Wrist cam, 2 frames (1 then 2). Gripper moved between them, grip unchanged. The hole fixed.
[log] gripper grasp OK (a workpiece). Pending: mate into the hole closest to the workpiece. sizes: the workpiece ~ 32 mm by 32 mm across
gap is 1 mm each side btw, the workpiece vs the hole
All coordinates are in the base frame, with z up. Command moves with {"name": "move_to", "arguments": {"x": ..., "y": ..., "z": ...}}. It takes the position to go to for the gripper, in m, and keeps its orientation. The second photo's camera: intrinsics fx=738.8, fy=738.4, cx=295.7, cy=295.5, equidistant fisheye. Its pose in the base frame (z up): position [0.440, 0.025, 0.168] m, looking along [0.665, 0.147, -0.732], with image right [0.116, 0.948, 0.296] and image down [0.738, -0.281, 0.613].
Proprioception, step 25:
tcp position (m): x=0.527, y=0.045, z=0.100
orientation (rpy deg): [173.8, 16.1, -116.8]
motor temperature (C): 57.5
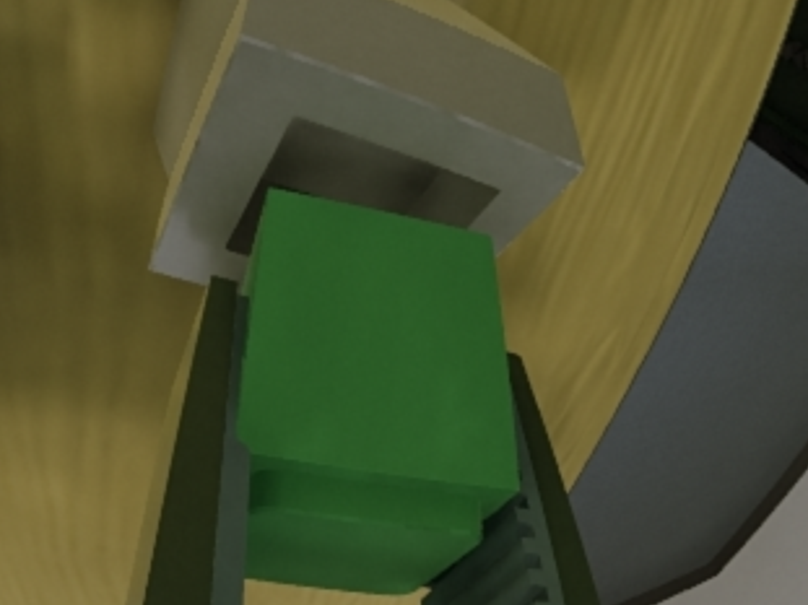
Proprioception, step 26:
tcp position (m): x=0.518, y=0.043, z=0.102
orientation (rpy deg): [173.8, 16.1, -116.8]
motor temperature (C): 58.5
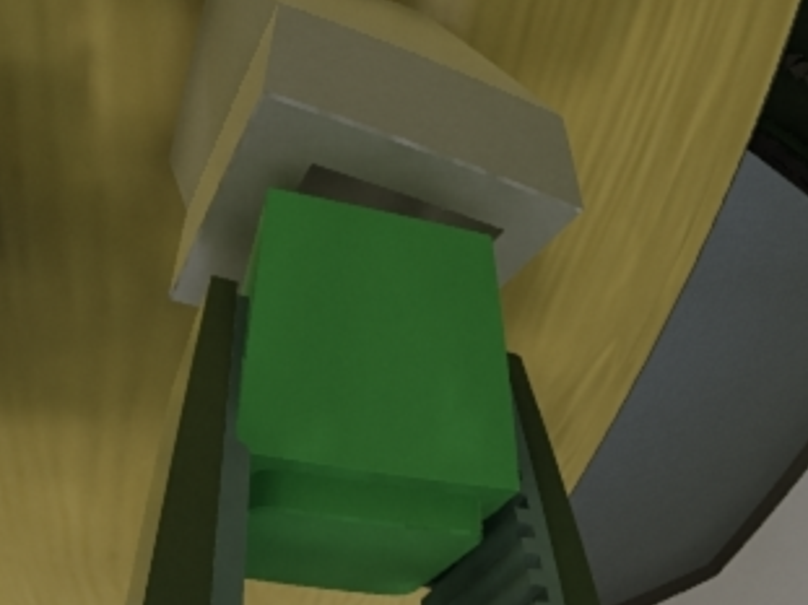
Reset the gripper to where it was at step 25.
{"name": "move_to", "arguments": {"x": 0.527, "y": 0.045, "z": 0.100}}
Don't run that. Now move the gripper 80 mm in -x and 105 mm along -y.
{"name": "move_to", "arguments": {"x": 0.438, "y": -0.062, "z": 0.102}}
